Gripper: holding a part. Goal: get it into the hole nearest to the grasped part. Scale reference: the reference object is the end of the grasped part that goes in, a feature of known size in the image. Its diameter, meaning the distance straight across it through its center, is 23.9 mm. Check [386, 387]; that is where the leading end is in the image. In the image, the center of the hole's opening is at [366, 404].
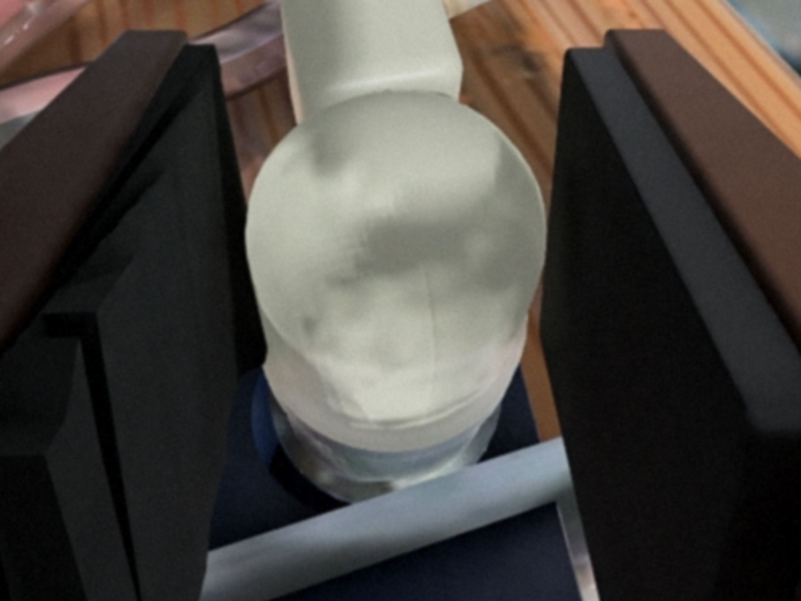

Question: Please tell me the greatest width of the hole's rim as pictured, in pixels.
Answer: 227 px

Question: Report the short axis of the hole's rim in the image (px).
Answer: 212 px

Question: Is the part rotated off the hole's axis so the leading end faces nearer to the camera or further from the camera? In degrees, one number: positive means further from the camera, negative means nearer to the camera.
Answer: 9

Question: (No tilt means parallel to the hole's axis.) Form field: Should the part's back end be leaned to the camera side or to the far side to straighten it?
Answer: The back end should be leaned 9° to the far side.

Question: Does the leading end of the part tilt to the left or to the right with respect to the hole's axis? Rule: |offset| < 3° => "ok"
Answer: ok

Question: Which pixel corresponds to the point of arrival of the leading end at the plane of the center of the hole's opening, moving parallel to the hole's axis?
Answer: [383, 418]

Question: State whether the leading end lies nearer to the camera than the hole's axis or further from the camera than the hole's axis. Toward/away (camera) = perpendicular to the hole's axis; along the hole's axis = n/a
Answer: Nearer

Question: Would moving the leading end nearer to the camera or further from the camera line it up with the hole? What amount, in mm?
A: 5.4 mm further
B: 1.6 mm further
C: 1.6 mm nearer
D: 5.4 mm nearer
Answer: B

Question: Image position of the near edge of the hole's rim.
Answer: [359, 520]

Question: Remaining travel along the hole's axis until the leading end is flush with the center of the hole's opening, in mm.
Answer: 7.5 mm

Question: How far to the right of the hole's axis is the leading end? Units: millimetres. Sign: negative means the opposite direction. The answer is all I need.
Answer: 2.1

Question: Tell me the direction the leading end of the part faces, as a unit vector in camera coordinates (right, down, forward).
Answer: [-0.06, 0.53, 0.84]

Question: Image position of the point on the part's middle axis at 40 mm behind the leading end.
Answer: [399, 199]
